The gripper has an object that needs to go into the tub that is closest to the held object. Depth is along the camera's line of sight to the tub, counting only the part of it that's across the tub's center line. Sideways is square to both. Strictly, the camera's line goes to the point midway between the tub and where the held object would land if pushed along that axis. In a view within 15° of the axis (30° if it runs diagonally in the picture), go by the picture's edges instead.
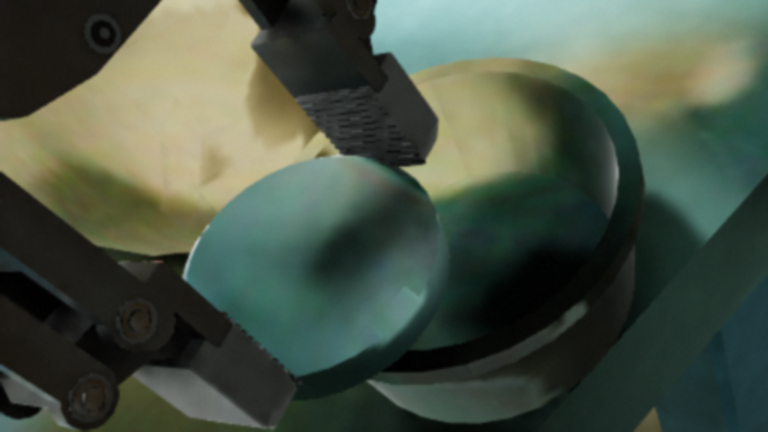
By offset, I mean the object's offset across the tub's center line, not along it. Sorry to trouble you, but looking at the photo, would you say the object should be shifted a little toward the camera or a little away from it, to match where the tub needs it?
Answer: away
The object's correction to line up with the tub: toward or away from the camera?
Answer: Away
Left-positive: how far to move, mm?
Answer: -26 mm
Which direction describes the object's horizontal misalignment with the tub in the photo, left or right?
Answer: Left
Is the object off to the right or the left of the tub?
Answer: It's off to the left.
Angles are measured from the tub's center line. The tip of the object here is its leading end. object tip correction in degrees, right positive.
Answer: 2.6
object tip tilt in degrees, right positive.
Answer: -2.6
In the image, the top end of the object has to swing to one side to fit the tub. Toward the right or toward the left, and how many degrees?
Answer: Toward the left, 2.6°
